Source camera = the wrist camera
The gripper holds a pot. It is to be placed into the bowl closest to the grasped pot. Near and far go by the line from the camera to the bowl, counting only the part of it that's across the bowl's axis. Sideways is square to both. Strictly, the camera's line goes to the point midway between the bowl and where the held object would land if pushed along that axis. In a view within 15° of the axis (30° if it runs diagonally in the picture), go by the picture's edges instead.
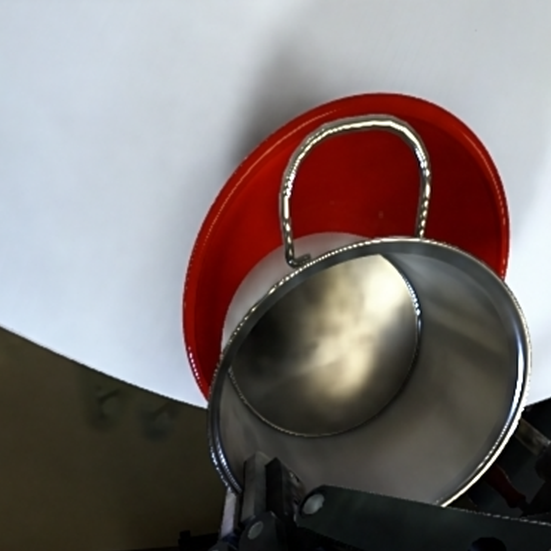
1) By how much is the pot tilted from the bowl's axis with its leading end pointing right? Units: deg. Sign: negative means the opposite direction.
0
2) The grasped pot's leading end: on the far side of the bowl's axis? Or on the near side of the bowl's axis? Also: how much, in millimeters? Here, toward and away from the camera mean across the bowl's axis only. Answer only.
Near side, 14 mm
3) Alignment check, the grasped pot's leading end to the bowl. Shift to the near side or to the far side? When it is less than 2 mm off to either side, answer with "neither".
Far side
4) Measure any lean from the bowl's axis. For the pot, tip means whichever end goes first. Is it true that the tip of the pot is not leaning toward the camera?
Yes
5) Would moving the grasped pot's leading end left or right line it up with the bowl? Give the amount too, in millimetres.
Right, 16 mm
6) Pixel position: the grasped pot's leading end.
(325, 352)
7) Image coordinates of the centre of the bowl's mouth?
(356, 334)
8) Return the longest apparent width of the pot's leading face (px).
211 px
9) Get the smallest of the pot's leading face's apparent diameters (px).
191 px
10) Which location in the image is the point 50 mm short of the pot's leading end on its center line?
(356, 402)
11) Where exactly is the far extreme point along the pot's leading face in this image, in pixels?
(378, 414)
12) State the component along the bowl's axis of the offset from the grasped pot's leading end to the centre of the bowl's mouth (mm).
15 mm
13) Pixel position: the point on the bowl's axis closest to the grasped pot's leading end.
(369, 348)
